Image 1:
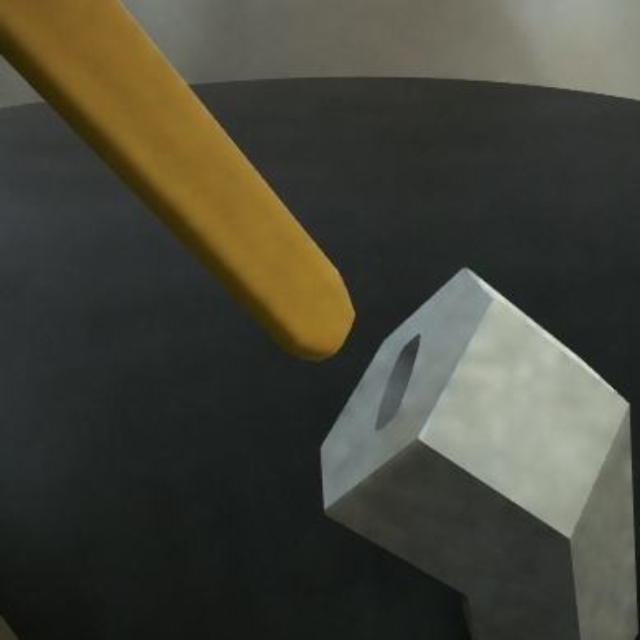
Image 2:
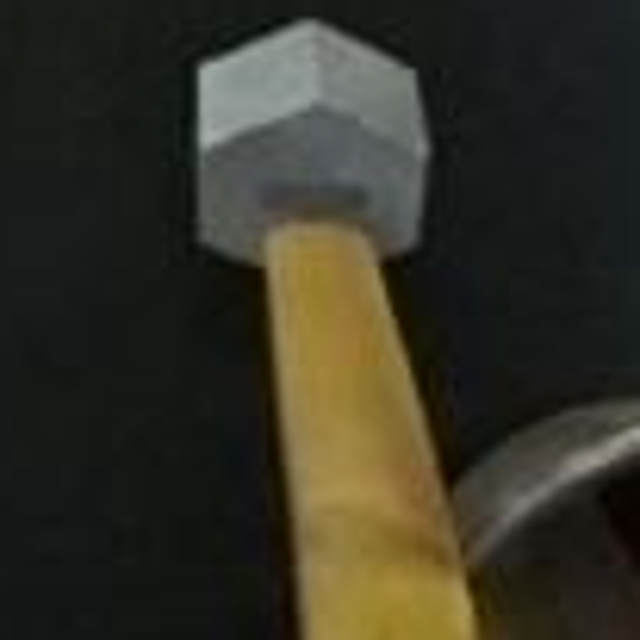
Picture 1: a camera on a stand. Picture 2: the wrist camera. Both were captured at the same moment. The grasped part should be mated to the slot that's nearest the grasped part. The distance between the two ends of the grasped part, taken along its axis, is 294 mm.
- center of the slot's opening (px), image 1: (398, 380)
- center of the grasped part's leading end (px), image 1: (336, 336)
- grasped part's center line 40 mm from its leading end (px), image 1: (144, 125)
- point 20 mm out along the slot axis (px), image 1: (296, 311)
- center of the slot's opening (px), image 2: (312, 197)
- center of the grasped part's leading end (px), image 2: (314, 235)
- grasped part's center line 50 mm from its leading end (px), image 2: (333, 343)
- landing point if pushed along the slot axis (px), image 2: (311, 196)
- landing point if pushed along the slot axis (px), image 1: (399, 379)

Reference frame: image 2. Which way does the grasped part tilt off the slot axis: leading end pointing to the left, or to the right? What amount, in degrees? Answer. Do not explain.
left, 2 degrees

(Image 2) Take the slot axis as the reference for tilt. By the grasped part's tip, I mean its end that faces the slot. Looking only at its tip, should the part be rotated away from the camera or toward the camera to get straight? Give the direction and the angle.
Toward the camera, 16°

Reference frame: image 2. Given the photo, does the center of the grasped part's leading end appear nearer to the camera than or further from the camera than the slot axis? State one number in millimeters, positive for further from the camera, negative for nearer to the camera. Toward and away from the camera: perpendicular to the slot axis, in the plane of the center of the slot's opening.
-0.3
